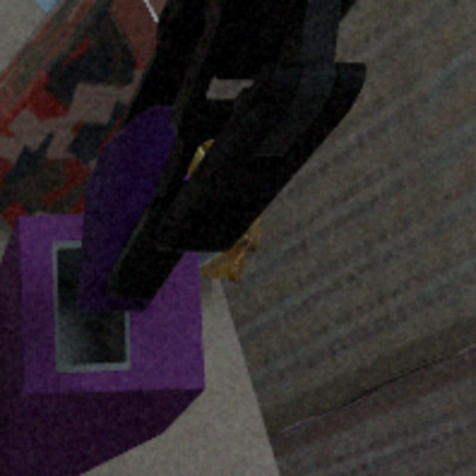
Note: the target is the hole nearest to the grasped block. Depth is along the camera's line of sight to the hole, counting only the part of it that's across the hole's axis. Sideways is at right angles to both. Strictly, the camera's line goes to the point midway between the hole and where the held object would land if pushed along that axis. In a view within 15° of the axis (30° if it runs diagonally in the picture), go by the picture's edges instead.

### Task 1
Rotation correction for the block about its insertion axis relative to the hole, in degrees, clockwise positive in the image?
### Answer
-5
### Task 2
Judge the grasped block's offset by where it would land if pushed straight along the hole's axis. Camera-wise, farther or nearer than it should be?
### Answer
Nearer
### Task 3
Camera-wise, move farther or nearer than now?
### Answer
Farther
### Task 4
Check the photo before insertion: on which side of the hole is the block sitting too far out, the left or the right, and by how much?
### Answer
The left, 3.3 mm
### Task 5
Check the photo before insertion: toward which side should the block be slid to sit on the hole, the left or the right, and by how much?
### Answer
The right, 3.3 mm
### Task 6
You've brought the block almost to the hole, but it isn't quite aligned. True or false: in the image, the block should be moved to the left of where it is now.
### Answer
False
